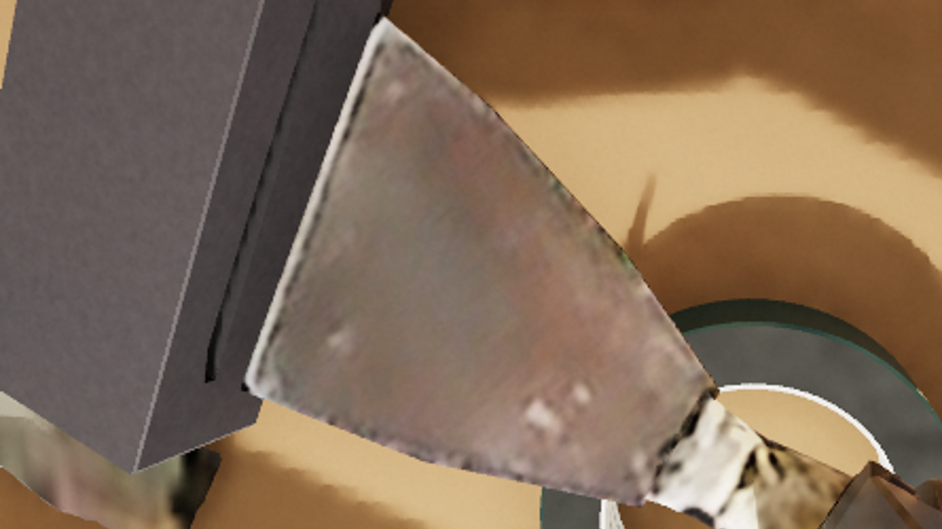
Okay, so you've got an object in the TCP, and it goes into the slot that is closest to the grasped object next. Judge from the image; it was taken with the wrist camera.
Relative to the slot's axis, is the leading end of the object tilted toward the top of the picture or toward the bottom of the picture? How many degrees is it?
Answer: 0.2° up
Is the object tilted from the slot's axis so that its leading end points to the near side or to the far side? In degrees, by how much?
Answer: 4.8° to the near side
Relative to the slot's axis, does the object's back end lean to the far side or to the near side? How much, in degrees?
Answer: 4.8° to the far side
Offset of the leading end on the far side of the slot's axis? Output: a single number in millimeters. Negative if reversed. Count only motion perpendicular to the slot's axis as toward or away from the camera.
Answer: 1.9
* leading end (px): x=302, y=215
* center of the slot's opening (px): x=261, y=196
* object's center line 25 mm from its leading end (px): x=424, y=287
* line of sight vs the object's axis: 63.1°
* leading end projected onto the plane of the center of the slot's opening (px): x=269, y=196
